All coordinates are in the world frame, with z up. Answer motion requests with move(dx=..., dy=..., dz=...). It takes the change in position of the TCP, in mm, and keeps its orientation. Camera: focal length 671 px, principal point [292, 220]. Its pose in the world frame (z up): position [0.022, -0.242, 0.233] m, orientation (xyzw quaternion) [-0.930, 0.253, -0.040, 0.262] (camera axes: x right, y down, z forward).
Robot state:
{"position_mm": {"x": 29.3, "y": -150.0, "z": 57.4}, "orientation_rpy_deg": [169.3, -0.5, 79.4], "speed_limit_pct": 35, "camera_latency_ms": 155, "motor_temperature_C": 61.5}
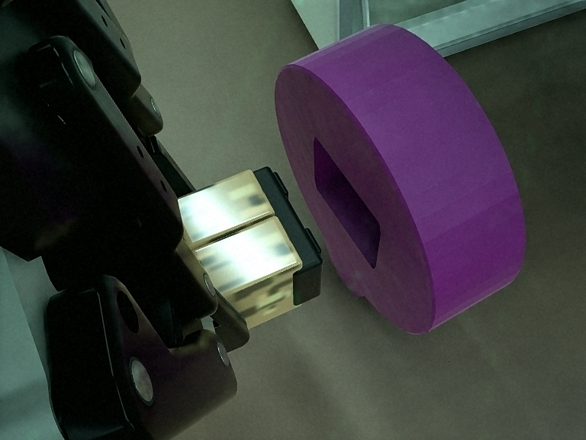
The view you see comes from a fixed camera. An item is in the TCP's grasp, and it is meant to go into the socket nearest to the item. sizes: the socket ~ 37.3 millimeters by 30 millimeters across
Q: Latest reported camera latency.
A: 155 ms

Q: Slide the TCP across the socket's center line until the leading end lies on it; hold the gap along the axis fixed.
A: move(dx=0.0, dy=1.5, dz=-2.6)
